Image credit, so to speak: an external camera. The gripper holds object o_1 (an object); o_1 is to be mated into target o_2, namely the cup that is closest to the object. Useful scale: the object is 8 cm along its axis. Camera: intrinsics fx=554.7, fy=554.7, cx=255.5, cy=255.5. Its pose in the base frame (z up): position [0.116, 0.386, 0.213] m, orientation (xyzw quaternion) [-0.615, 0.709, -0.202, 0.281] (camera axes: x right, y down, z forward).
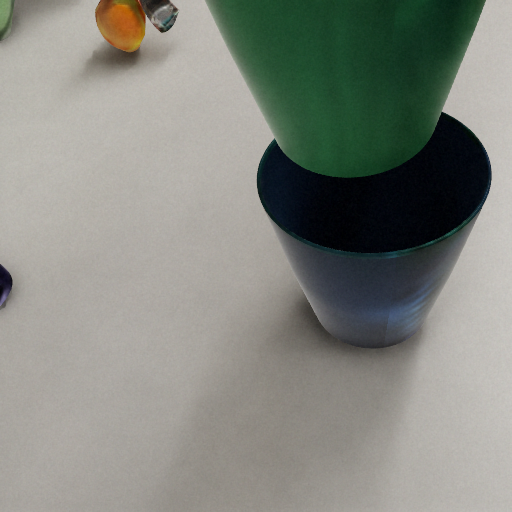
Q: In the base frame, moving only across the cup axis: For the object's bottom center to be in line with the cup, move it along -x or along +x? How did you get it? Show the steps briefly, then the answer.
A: Move right ≈ 5.4 mm, along [-0.20, -0.98, 0.00]
Move farther from the camera ≈ -1.4 mm, along [0.98, -0.20, 0.00]
x: 5.4 × -0.2 + -1.4 × 0.98 = -2.5 mm
Answer: -x
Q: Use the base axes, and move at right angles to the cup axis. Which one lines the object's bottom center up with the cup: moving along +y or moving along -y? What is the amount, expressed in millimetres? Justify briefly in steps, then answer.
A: Move right ≈ 5.4 mm, along [-0.20, -0.98, 0.00]
Move farther from the camera ≈ -1.4 mm, along [0.98, -0.20, 0.00]
y: 5.4 × -0.98 + -1.4 × -0.2 = -5.0 mm
Answer: 5.0 mm -y
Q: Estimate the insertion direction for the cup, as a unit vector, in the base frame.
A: [0.00, 0.00, -1.00]
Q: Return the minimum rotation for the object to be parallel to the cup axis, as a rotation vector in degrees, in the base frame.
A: [2, 7, 0]
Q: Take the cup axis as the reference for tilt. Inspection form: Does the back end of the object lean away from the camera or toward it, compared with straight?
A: The back end leans 7° toward the camera.
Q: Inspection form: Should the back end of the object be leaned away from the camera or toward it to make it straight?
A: The back end should be leaned 7° away from the camera.
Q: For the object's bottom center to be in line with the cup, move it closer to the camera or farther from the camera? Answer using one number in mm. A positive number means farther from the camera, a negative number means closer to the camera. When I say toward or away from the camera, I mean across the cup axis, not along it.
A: -1.4
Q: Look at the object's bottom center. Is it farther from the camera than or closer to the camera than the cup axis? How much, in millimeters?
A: 1.4 mm farther
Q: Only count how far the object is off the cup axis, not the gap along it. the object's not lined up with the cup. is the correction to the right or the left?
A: to the right
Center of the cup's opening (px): [369, 167]
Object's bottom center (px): [352, 115]
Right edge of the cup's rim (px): [487, 162]
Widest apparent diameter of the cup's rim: 227 px
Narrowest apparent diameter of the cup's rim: 152 px
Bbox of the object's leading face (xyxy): [272, 61, 437, 178]
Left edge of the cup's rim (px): [260, 170]
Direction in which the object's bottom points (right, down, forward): [0.17, 0.53, 0.83]
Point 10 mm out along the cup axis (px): [369, 144]
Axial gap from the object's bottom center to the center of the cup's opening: 20.9 mm
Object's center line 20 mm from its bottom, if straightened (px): [351, 59]
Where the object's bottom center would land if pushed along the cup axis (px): [353, 164]
